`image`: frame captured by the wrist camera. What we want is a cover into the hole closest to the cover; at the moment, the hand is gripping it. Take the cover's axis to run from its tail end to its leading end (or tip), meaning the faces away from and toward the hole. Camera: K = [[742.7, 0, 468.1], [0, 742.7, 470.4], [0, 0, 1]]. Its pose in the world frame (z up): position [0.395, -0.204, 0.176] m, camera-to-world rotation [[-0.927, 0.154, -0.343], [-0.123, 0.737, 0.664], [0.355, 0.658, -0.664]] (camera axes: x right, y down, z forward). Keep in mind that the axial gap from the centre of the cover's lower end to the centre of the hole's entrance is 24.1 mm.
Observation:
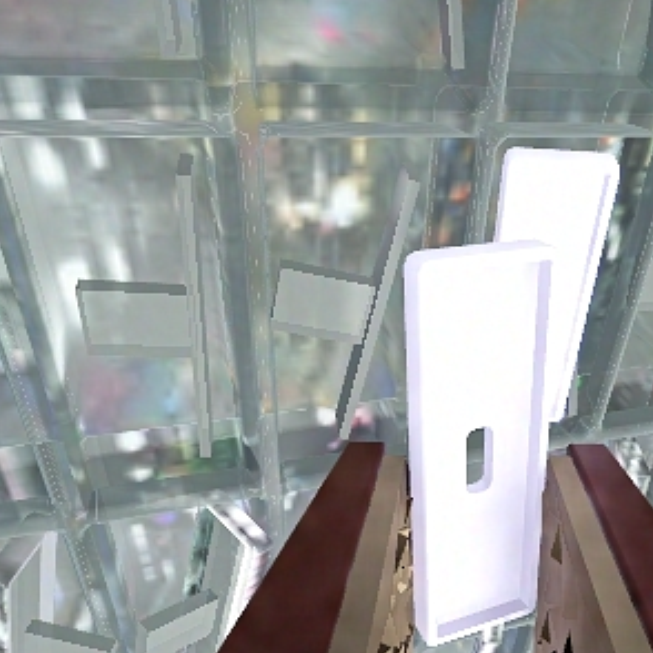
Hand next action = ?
Tilt the cover's tail end 10° left and 10° away from the camera, pivoting on its leading end. Shift the cover 3.3 mm left. Then push it straight in.

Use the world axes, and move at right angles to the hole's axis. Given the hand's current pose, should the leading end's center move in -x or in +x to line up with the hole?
+x

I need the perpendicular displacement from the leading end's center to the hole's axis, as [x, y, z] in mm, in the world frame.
[2.5, 2.3, 0.0]

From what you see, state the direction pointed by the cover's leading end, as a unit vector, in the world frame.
[0.08, 0.24, -0.97]

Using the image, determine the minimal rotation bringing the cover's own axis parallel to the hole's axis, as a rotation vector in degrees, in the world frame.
[-14, 5, 0]

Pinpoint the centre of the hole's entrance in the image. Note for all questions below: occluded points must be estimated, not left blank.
(368, 331)

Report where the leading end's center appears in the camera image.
(471, 452)

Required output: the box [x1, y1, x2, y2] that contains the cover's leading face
[400, 235, 542, 629]

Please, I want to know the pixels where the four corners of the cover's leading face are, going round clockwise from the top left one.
(400, 250), (542, 235), (520, 594), (413, 629)

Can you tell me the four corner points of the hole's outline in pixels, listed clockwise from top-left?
(257, 137), (482, 137), (440, 457), (279, 482)

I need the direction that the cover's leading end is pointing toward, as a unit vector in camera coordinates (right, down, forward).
[-0.45, -0.45, 0.77]

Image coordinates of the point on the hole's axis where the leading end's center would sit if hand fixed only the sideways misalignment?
(441, 476)

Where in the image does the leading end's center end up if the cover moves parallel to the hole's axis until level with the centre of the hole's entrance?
(392, 310)
